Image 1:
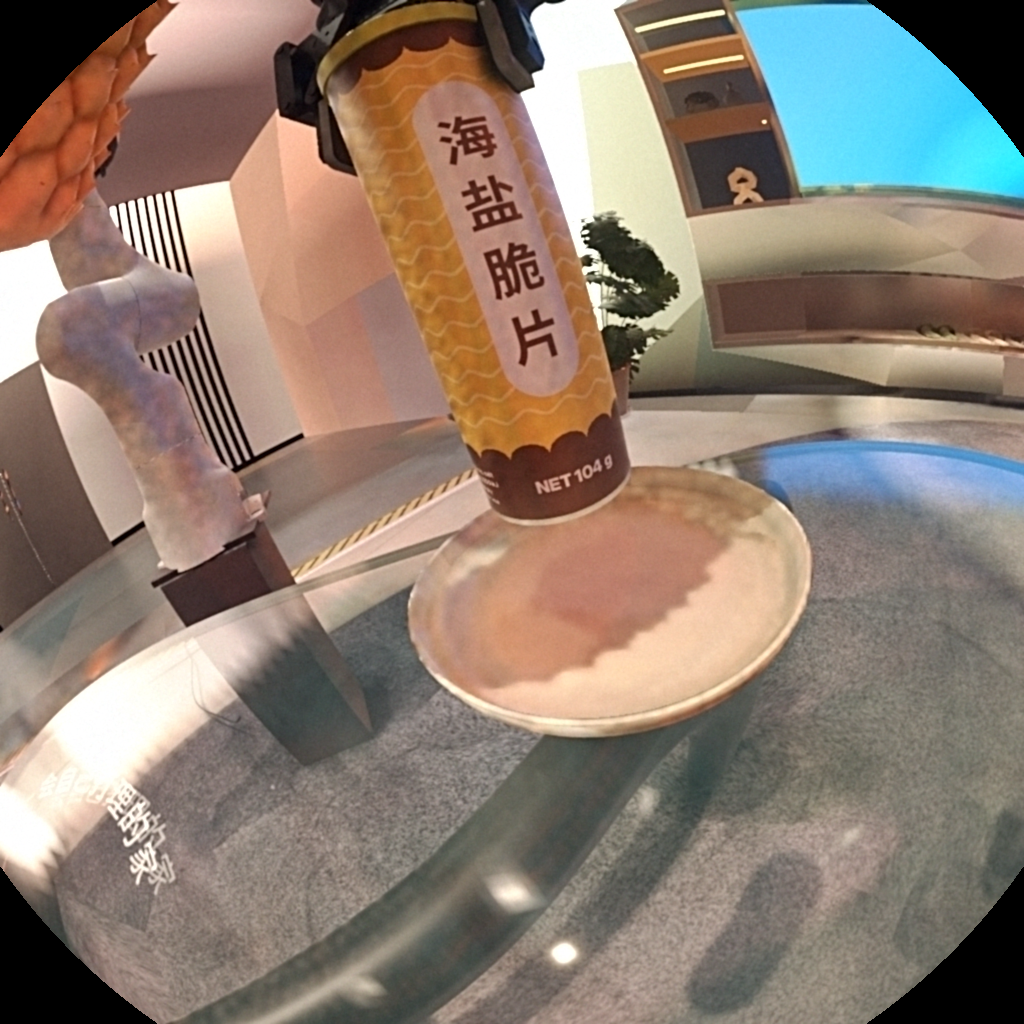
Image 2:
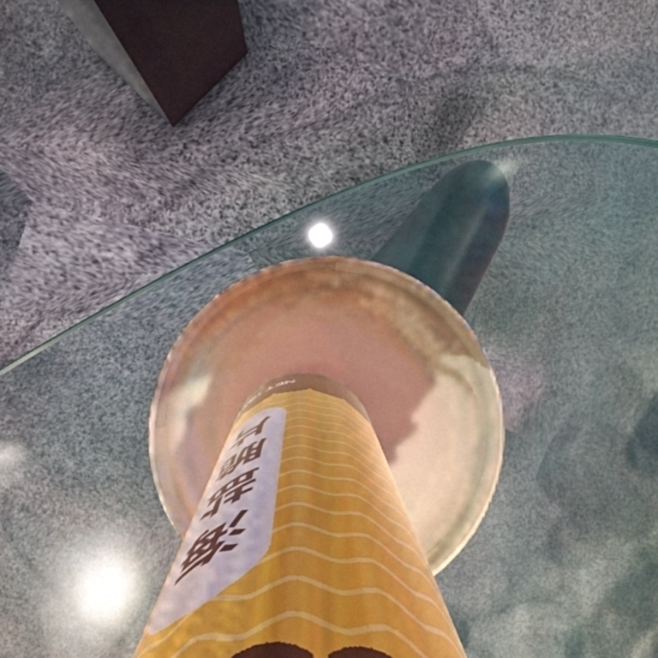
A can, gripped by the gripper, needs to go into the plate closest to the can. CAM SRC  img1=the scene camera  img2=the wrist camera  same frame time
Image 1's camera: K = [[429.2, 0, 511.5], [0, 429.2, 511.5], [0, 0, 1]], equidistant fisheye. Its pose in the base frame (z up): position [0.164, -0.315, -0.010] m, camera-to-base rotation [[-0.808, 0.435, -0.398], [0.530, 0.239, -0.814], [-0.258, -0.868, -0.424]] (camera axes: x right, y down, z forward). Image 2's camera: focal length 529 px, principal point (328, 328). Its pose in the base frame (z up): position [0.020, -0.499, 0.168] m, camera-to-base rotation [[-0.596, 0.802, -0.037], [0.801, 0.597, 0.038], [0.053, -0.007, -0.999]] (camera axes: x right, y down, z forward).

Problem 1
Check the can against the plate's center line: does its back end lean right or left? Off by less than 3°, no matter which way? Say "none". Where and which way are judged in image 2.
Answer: none
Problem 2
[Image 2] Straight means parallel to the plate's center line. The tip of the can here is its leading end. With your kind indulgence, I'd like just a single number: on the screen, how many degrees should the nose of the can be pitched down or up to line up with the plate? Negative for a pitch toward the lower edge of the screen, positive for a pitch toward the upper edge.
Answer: -8°
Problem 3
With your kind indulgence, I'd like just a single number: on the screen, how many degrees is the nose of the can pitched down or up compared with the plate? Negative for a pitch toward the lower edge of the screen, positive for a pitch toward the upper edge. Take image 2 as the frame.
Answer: +8°
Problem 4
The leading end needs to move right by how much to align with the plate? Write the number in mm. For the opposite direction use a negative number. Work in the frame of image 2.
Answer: 15.1
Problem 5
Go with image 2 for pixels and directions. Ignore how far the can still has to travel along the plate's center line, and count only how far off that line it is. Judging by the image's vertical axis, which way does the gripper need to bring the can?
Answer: Down
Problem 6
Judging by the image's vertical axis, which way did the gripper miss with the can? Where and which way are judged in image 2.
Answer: Up
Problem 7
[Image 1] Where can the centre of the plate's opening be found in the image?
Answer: (602, 549)
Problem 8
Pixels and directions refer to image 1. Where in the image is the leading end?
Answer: (558, 479)
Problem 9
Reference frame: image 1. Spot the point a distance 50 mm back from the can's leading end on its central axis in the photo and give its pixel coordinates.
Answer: (527, 378)
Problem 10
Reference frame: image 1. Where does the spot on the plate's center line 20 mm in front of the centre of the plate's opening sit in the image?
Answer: (595, 513)
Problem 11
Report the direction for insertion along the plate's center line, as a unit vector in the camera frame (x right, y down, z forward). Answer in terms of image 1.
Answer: [0.26, 0.87, 0.42]
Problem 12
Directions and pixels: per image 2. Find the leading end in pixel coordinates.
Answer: (302, 441)
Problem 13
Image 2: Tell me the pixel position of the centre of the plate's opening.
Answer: (329, 434)
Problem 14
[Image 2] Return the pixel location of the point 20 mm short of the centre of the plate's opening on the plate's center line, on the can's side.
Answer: (332, 441)
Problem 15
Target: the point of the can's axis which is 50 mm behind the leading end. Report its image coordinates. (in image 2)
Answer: (302, 485)
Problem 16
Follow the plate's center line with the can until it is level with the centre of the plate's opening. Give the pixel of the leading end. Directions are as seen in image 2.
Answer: (302, 427)
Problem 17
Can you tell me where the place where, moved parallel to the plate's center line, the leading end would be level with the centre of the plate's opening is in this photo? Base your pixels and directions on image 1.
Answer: (574, 546)
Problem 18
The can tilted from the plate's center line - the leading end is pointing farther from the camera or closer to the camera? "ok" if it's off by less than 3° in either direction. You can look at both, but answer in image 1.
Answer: Farther
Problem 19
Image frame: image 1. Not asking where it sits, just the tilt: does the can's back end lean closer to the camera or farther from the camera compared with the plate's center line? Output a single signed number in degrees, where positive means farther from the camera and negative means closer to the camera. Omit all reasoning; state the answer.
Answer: -7
